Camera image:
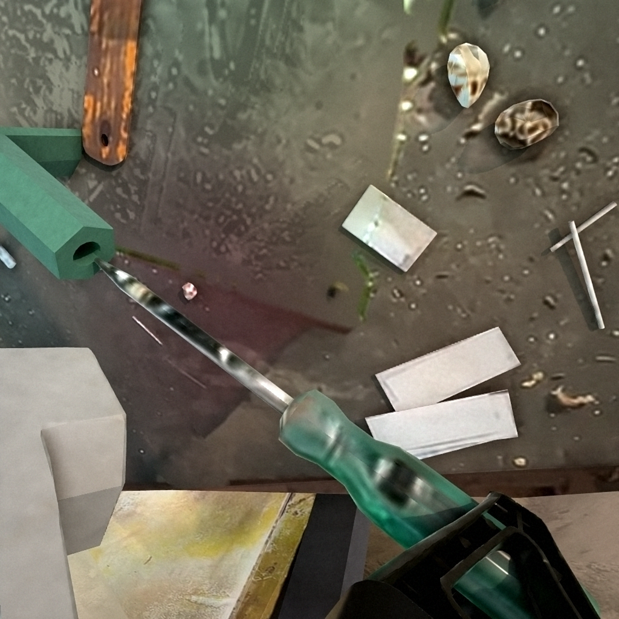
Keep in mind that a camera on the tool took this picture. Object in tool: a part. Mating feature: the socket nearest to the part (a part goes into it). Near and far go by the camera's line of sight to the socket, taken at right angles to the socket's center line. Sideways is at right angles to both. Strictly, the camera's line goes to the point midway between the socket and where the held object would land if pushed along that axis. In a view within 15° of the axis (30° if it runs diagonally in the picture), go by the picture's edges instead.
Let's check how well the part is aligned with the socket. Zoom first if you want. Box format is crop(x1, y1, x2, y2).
crop(50, 210, 160, 320)
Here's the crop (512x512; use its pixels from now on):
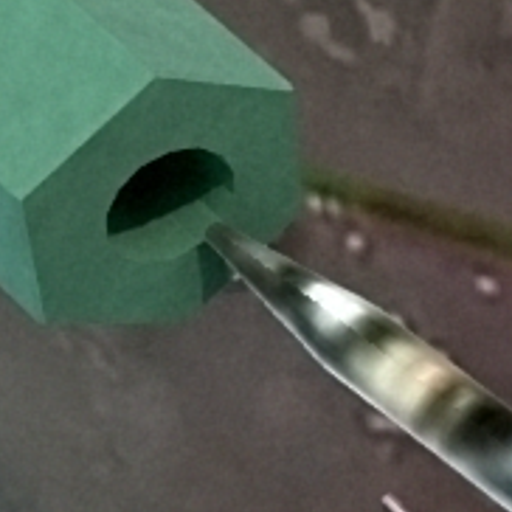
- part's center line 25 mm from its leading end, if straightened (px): (448, 444)
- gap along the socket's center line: 1 mm
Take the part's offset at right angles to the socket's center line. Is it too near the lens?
No
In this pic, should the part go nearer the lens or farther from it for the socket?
Nearer
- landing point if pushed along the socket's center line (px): (204, 222)
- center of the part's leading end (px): (214, 231)
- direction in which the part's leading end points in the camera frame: [-0.80, -0.55, 0.26]
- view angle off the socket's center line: 50°
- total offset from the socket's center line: 4 mm
